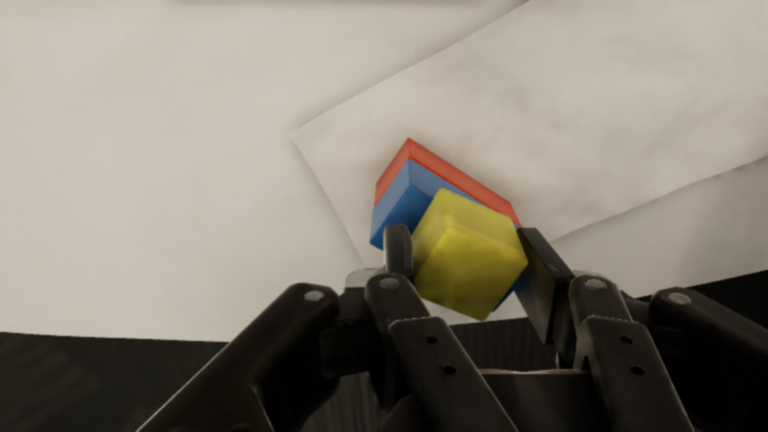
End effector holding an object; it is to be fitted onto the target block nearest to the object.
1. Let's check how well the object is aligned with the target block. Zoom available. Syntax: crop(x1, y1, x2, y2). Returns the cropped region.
crop(280, 50, 610, 380)
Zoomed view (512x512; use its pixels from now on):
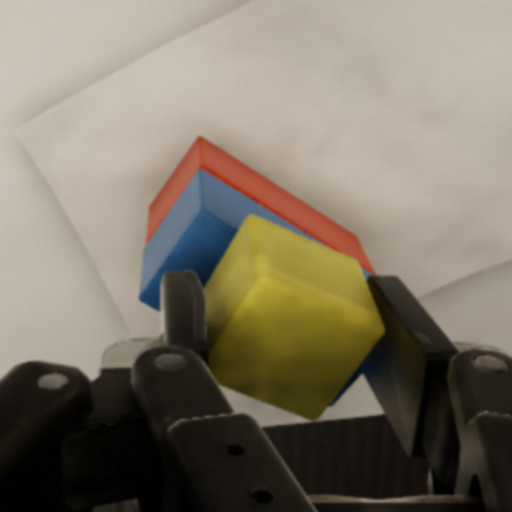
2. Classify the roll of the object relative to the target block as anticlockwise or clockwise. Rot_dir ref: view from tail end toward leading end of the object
anticlockwise
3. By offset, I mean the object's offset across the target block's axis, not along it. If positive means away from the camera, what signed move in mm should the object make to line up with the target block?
+10.3 mm
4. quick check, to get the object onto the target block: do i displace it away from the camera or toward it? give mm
away from the camera, 10.3 mm
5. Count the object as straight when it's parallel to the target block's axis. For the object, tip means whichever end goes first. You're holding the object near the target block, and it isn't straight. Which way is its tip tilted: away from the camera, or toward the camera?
toward
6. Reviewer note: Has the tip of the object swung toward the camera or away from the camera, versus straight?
The tip has swung 4° toward the camera.
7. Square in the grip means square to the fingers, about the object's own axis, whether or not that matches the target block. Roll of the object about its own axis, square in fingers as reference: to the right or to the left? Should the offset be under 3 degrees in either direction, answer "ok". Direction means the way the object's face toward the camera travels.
right
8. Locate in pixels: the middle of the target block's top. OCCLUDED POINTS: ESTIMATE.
(271, 316)
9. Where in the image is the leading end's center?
(274, 281)
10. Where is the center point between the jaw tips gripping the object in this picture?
(277, 308)
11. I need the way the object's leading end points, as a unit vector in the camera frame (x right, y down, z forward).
[0.01, -0.50, 0.86]
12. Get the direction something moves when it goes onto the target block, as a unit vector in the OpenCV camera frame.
[0.02, -0.44, 0.90]
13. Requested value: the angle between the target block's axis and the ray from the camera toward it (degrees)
31 degrees
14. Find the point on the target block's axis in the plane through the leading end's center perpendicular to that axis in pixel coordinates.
(272, 321)
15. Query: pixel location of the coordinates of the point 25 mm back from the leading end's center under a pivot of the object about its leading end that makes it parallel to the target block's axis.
(288, 340)
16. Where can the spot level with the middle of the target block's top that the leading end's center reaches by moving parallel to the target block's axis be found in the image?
(273, 277)
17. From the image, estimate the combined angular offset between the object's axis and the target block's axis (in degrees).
4 degrees
